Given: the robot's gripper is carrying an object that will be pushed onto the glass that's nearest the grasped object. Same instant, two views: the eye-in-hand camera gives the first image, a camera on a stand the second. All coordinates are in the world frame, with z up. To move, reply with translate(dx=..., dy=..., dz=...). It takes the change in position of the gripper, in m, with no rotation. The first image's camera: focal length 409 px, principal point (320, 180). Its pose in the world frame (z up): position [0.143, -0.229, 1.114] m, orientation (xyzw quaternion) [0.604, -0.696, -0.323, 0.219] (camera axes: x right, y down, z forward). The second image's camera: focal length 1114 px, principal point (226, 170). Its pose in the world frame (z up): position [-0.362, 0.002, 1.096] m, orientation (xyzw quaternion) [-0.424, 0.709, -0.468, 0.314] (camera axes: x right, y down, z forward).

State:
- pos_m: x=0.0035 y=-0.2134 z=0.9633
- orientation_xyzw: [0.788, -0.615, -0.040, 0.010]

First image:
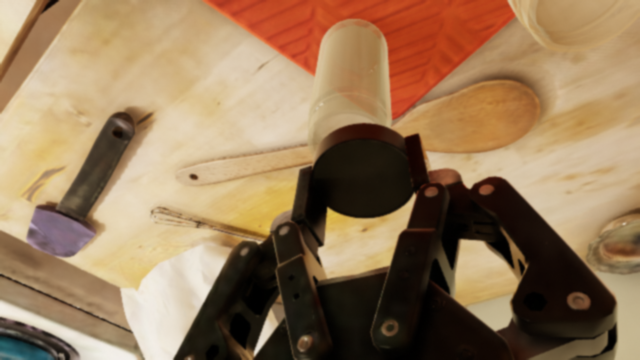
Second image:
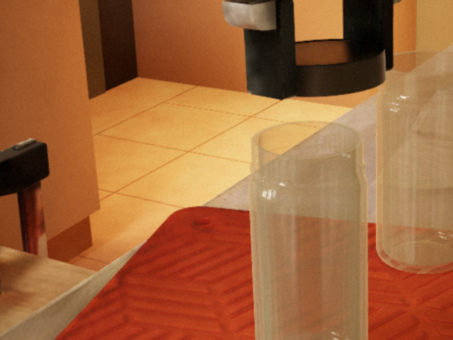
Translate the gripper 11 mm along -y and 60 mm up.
translate(dx=0.0000, dy=-0.0110, dz=0.0600)
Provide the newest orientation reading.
[0.788, -0.615, -0.040, 0.010]
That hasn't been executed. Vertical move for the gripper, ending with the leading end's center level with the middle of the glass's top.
translate(dx=0.0000, dy=0.0000, dz=-0.0214)
